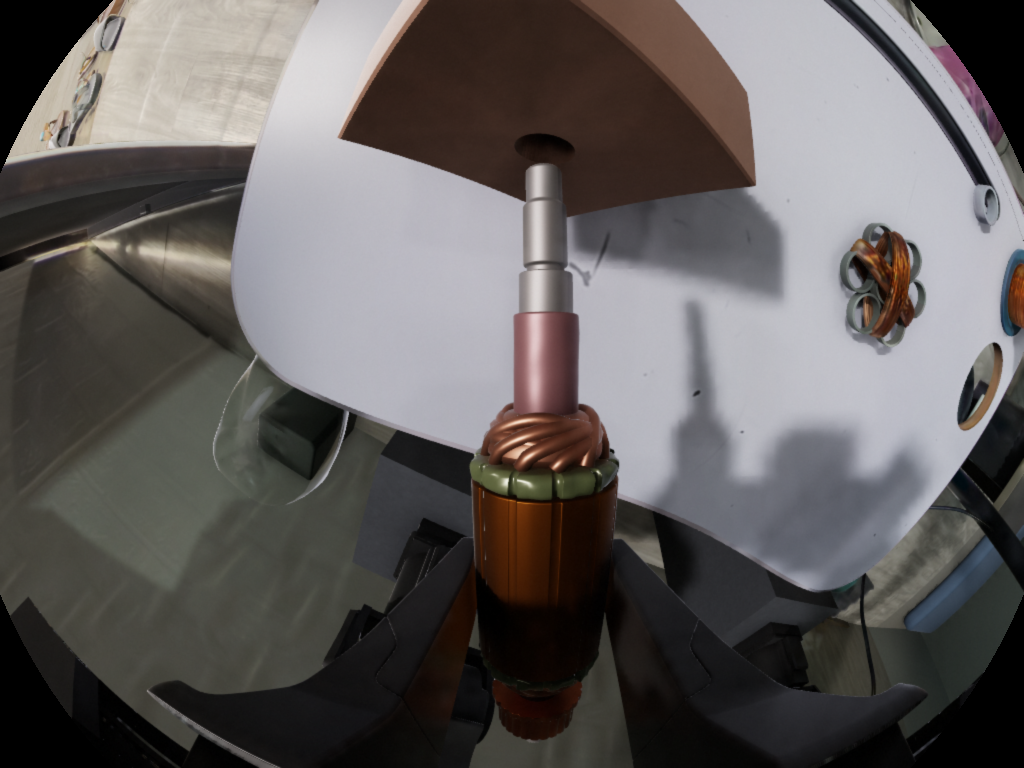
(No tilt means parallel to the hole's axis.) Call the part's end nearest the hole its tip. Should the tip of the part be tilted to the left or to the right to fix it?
The tip should be tilted to the right.
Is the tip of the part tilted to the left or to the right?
The tip is tilted to the left.
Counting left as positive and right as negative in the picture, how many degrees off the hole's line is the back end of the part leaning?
-9°
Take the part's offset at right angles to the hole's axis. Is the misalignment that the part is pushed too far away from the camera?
No
